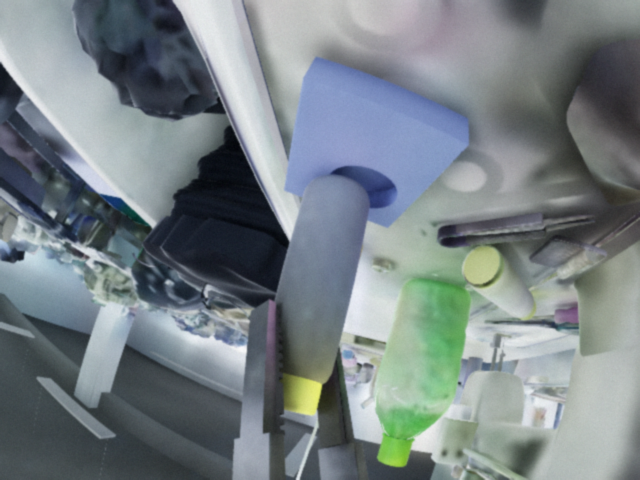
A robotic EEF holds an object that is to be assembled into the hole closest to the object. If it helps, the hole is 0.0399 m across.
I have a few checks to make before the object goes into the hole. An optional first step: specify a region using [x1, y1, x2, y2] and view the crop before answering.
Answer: [200, 110, 540, 450]
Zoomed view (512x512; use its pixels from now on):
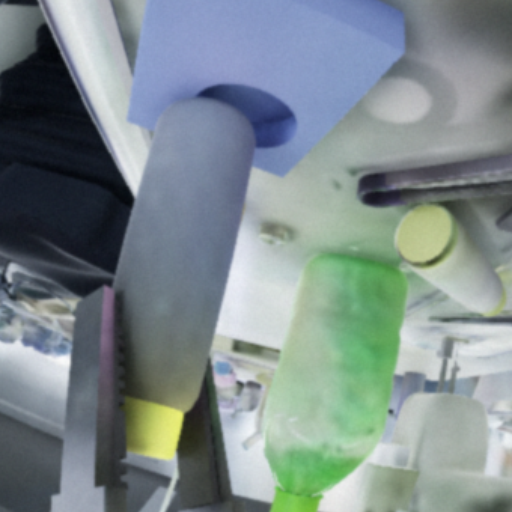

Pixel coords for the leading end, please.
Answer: [207, 129]

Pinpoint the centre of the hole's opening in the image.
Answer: [244, 118]

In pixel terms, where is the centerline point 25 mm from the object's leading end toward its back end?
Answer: [194, 183]

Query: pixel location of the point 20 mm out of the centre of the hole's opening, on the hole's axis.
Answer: [231, 164]

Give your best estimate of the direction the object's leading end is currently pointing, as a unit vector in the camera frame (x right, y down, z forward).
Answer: [0.21, -0.83, 0.52]

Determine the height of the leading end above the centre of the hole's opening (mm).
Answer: 5

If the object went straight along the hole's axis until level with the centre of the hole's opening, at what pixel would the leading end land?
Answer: [210, 119]

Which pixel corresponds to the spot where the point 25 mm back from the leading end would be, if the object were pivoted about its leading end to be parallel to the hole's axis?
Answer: [189, 187]

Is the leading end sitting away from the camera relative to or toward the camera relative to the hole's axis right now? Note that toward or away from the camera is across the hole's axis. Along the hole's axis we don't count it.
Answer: Away

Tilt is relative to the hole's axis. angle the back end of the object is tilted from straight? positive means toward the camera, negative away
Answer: +9°

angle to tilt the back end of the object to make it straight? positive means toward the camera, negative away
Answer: -9°

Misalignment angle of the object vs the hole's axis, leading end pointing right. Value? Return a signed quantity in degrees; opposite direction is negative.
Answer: -3

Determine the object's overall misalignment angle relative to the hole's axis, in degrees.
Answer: 10
